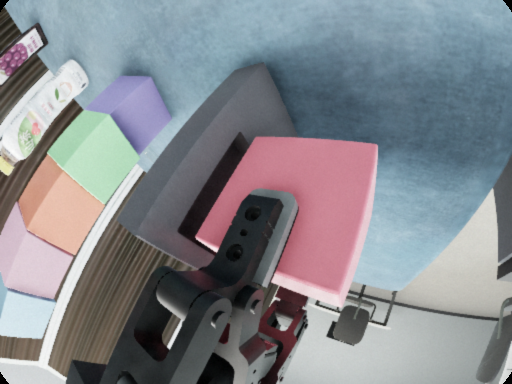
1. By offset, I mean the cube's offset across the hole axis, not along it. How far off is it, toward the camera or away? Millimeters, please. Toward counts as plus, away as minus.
-4.8 mm
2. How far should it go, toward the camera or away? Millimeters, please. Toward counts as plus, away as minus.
+4.8 mm
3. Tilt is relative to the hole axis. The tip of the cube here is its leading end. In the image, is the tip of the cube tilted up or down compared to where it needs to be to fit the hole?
up
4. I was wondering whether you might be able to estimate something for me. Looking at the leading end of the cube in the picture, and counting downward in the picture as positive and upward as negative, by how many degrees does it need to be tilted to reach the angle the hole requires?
+2°
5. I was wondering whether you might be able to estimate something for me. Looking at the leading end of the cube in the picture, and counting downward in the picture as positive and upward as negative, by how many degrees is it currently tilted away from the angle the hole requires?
-2°
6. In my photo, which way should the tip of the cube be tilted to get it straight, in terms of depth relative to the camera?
Away from the camera
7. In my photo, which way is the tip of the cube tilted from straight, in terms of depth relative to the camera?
Toward the camera
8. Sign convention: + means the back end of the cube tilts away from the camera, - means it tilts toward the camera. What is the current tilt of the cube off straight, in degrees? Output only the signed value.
+3
